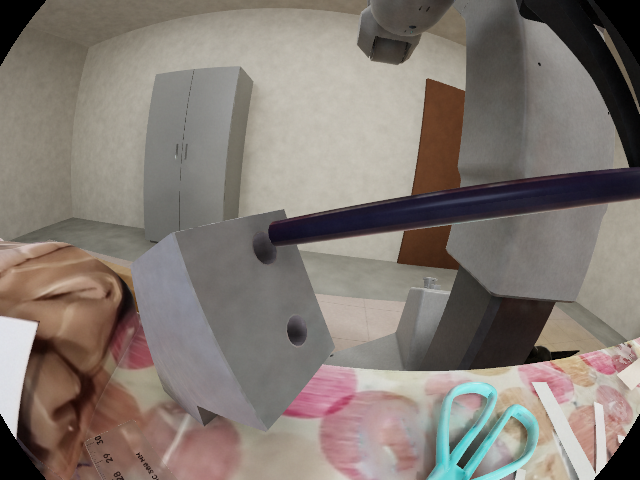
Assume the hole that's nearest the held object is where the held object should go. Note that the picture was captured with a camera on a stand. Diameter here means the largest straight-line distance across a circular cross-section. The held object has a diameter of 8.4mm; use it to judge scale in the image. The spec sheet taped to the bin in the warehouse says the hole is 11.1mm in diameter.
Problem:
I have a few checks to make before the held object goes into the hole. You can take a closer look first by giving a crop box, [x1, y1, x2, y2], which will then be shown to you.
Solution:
[230, 150, 370, 290]
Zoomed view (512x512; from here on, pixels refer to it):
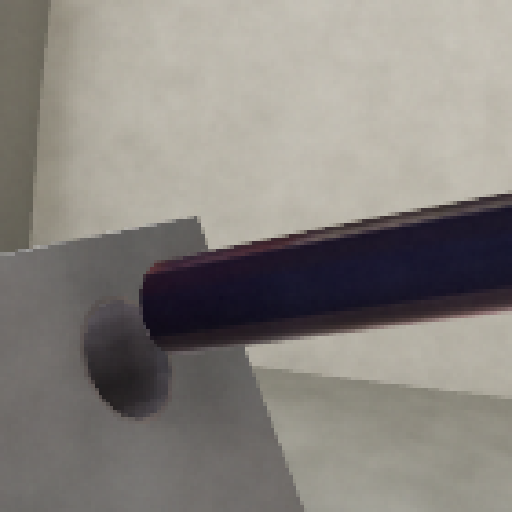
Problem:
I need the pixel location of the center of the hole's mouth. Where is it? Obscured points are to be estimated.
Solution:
[129, 359]
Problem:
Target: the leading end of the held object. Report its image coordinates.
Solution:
[167, 307]
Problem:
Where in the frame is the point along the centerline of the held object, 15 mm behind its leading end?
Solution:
[315, 283]
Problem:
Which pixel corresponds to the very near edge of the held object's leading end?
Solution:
[137, 318]
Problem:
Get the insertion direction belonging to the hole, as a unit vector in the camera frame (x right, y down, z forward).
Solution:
[-0.83, 0.26, 0.49]
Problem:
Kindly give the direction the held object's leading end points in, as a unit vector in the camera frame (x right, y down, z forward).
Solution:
[-0.86, 0.11, 0.50]
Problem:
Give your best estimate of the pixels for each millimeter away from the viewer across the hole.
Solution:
7.4
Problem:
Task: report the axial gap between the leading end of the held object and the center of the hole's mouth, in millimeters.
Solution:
5.8
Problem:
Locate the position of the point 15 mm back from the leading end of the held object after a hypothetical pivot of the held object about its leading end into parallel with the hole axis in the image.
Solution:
[308, 254]
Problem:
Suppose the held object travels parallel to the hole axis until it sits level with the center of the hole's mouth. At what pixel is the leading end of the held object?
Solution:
[120, 325]
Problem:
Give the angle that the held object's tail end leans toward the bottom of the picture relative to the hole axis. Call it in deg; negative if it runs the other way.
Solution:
9
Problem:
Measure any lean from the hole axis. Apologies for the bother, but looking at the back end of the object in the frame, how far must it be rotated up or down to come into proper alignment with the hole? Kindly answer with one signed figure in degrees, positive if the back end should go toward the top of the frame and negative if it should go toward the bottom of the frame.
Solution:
+9°
